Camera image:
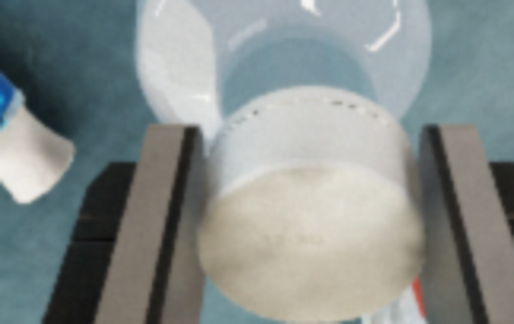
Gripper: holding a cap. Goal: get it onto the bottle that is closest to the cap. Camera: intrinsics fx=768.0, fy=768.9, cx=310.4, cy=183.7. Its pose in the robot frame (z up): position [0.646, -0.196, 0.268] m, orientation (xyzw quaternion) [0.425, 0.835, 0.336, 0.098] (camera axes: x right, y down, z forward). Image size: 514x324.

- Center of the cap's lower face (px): (311, 171)
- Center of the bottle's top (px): (304, 148)
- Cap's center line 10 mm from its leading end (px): (311, 217)
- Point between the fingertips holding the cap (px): (312, 203)
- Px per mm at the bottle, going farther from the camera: 5.0
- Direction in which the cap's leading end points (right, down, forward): [-0.01, -0.66, 0.75]
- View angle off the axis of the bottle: 38.2°
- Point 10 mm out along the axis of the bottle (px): (312, 190)
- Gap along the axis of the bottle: 5.9 mm
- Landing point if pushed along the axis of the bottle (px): (306, 147)
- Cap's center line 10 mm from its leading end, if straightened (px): (319, 215)
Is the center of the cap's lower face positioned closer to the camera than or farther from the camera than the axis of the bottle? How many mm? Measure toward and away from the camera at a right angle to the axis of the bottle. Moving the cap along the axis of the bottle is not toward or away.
0.1 mm closer
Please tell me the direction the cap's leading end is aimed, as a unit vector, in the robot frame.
[-0.08, 0.08, -0.99]
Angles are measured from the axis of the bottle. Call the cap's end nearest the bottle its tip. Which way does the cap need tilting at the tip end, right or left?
Left
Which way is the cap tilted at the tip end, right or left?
Right
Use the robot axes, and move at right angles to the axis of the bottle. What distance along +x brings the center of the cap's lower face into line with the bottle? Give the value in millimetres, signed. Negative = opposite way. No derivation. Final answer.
0.3
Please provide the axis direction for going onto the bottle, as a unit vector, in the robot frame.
[0.00, 0.00, -1.00]
